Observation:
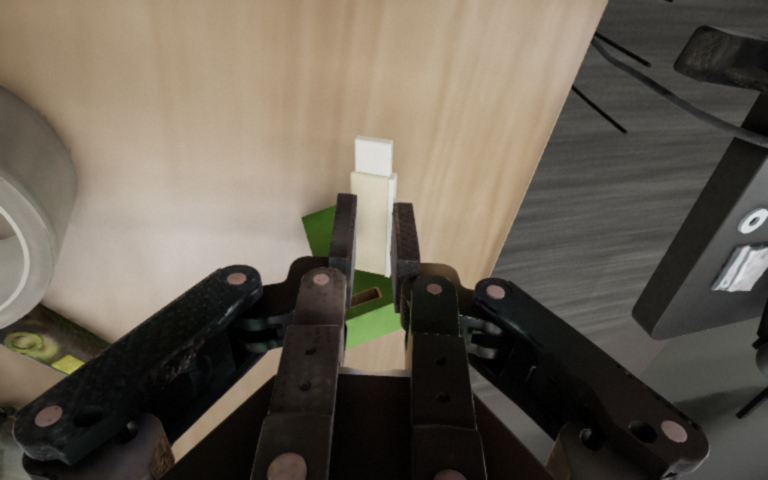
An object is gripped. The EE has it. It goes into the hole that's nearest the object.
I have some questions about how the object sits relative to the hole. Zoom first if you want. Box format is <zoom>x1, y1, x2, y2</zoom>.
<zoom>250, 140, 450, 340</zoom>
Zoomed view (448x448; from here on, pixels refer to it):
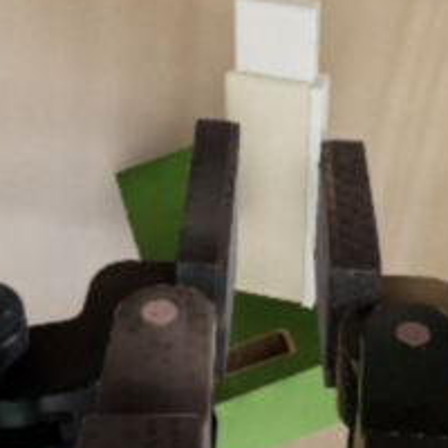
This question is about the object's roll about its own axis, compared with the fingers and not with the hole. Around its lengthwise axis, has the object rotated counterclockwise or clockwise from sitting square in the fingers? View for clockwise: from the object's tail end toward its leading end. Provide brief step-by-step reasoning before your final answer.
Across its leading end, its midline runs from (230, 282) to (315, 299)
Square in the fingers, that would run from (228, 290) to (317, 292)
So it's rolled about 15° clockwise
=> Clockwise
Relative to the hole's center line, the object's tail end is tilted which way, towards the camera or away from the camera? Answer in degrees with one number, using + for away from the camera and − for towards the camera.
2
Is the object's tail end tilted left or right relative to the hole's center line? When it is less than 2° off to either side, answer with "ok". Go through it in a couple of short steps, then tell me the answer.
Leading end at (273, 291)
50 mm back along its center line: (276, 34)
If it were straight, that would be at (200, 57)
The difference has a component of 80.6 px right
At about 6.95 px/mm, that's 80.6 / 6.95 = 11.6 mm
Its tail end leans asin(11.6 / 50) = 13° that way, so its leading end points left
=> Right
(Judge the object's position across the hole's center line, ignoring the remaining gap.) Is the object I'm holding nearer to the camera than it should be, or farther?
It's nearer than it should be.
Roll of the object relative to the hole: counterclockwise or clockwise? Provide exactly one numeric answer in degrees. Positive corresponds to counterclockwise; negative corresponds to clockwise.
-32
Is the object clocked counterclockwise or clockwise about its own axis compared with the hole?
Clockwise
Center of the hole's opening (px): (245, 355)
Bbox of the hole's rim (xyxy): [202, 332, 288, 378]
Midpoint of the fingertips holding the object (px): (272, 177)
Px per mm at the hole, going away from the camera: 4.0
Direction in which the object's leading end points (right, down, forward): [-0.02, 0.78, 0.62]
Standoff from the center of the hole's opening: 18.4 mm
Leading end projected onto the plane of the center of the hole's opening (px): (293, 356)
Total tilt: 14°
